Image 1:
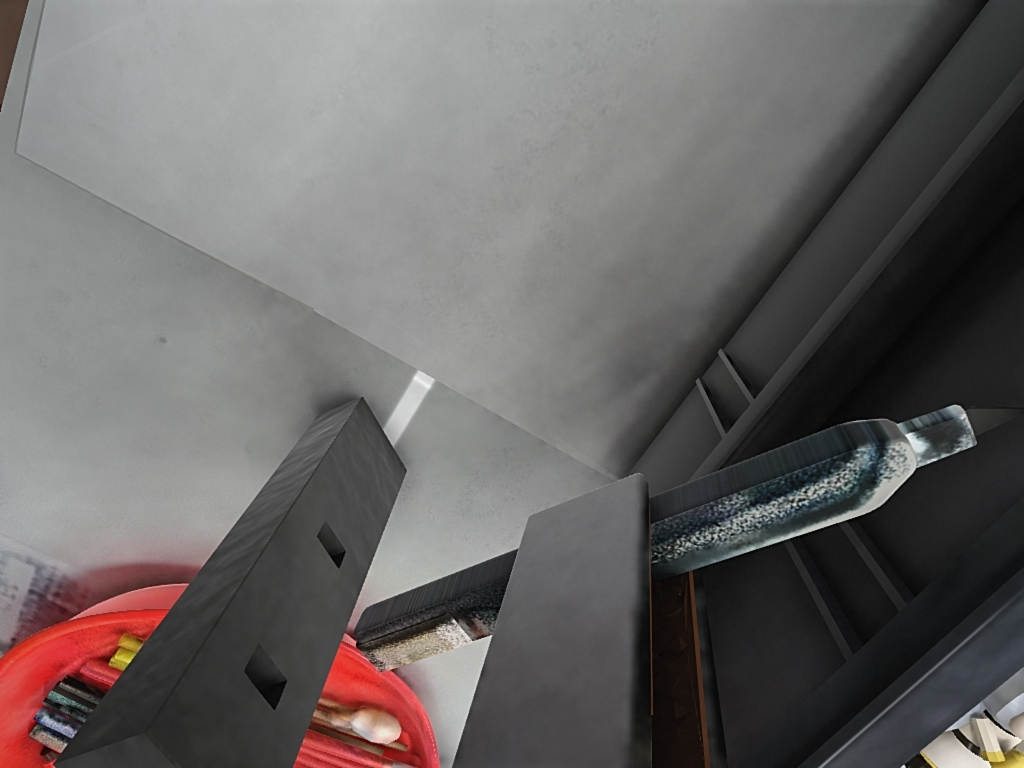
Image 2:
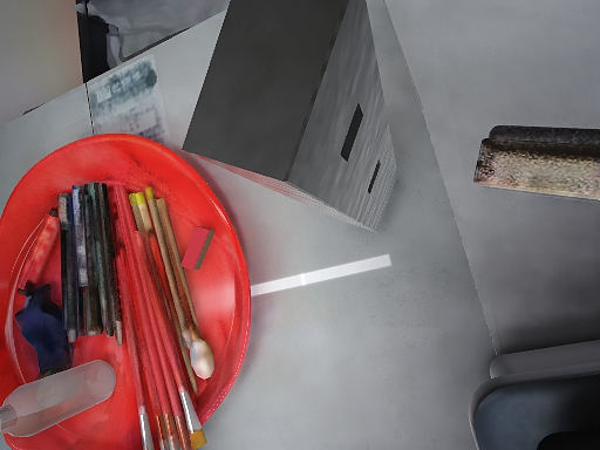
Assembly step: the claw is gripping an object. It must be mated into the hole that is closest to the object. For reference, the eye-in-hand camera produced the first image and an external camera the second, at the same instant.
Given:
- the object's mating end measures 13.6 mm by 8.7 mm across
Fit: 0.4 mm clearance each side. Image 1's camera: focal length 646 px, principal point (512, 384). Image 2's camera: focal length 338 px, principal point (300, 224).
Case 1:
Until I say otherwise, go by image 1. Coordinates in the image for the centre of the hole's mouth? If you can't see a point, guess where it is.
(266, 676)
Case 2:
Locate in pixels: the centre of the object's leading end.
(368, 643)
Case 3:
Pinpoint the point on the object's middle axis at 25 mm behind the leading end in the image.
(449, 614)
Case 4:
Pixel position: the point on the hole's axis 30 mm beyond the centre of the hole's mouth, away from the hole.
(366, 641)
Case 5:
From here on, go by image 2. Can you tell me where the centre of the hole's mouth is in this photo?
(352, 133)
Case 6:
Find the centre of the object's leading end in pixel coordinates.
(478, 158)
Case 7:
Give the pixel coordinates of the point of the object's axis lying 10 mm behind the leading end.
(528, 162)
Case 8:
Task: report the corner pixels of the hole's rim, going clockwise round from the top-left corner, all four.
(358, 101), (363, 115), (346, 163), (340, 154)
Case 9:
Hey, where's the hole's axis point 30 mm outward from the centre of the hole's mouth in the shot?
(467, 162)
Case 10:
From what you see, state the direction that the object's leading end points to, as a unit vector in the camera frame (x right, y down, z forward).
[-0.87, -0.19, 0.46]
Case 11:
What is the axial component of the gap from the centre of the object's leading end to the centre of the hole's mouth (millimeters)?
31.8
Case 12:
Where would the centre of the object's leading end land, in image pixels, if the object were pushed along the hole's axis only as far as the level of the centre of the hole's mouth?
(352, 128)
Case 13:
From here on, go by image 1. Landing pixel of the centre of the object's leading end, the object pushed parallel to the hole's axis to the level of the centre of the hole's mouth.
(261, 680)
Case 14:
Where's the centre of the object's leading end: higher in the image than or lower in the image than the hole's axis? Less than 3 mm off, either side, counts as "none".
none
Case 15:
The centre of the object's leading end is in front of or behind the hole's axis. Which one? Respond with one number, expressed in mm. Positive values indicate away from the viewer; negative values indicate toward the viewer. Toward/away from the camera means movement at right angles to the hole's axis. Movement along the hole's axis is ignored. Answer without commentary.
-2.1
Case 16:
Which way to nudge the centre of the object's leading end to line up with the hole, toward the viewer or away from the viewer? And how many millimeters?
2.1 mm away
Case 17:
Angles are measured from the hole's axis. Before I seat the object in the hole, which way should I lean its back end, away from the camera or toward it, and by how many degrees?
Away from the camera, by 11 degrees.
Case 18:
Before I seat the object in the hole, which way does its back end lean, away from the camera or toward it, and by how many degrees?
Toward the camera, by 11 degrees.
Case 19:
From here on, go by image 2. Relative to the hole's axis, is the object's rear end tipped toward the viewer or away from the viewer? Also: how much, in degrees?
7 degrees toward
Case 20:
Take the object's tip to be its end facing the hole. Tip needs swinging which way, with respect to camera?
Toward the camera.
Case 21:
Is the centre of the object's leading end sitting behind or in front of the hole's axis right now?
in front
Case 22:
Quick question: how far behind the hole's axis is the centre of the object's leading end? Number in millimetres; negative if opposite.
-1.6
